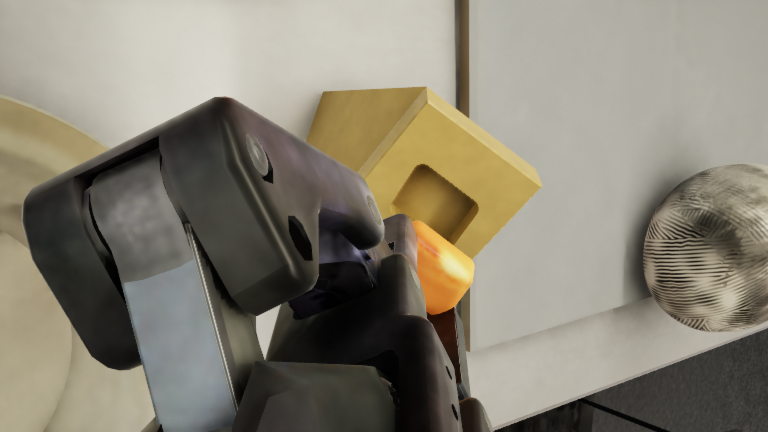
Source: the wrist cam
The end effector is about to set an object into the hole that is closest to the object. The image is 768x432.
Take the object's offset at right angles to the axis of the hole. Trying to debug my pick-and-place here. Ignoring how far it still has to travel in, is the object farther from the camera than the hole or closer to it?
Closer
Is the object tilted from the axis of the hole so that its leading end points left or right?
right
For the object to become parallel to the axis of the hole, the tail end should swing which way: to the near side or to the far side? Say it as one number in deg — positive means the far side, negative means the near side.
2
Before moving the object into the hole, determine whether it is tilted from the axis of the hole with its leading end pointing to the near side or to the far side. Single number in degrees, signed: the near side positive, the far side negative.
-2
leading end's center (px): (431, 258)
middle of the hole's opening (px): (434, 208)
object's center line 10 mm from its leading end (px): (429, 277)
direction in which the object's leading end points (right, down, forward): [0.11, -0.43, 0.90]
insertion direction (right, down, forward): [0.03, -0.45, 0.89]
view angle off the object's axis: 29°
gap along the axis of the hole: 32.6 mm
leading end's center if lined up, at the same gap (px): (438, 261)
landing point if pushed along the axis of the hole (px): (427, 205)
